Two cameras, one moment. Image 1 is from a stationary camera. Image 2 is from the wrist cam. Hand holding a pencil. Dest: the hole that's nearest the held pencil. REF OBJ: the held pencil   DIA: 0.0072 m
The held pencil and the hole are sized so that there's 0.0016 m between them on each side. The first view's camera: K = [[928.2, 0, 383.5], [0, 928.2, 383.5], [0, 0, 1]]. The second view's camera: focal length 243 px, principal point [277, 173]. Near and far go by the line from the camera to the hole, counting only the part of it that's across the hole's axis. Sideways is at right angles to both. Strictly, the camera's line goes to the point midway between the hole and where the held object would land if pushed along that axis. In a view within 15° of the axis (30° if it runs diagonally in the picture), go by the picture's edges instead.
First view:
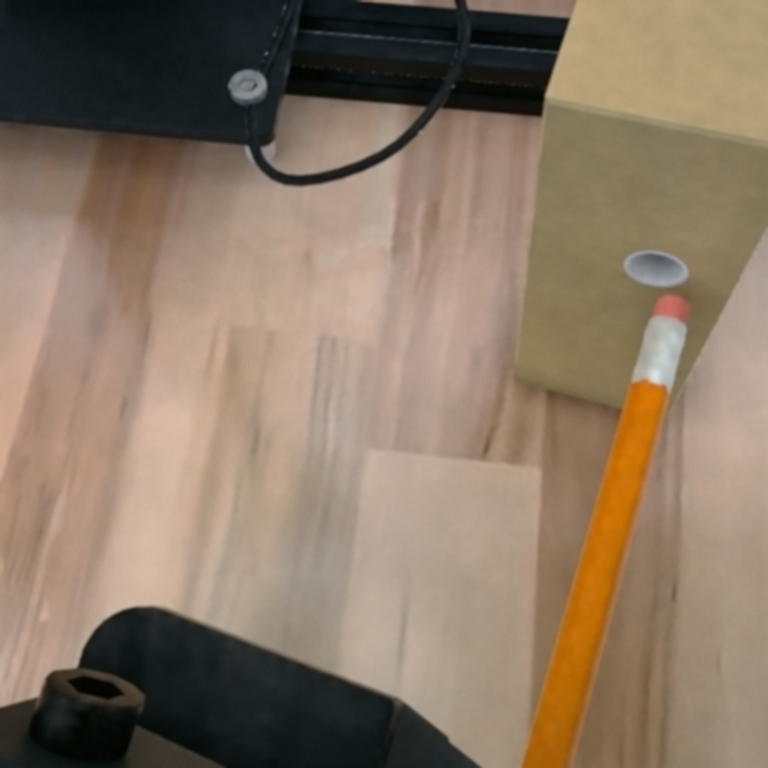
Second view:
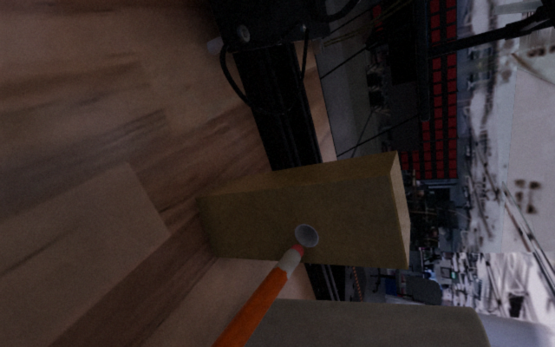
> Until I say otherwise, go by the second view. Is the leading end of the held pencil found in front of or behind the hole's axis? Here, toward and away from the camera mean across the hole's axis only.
Behind
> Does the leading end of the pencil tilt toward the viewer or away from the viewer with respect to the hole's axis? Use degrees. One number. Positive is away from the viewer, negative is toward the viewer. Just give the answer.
3
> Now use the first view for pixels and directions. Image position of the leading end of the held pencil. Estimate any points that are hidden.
[674, 302]
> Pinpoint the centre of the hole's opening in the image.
[655, 269]
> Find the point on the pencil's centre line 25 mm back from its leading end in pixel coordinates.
[642, 417]
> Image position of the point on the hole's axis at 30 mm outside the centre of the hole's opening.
[620, 412]
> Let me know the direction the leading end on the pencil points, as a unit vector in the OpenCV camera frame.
[0.35, -0.85, 0.39]
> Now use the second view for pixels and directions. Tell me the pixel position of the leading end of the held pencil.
[298, 249]
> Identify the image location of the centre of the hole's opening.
[306, 235]
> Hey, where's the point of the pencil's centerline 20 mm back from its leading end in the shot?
[278, 276]
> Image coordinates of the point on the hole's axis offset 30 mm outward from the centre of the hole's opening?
[274, 278]
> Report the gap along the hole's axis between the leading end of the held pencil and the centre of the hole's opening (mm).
3.5 mm
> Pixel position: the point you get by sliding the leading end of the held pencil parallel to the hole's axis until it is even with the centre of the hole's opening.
[301, 245]
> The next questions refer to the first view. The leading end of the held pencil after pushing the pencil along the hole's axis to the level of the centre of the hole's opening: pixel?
[677, 286]
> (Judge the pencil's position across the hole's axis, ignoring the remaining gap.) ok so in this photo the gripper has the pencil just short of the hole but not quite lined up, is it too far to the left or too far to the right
too far to the right
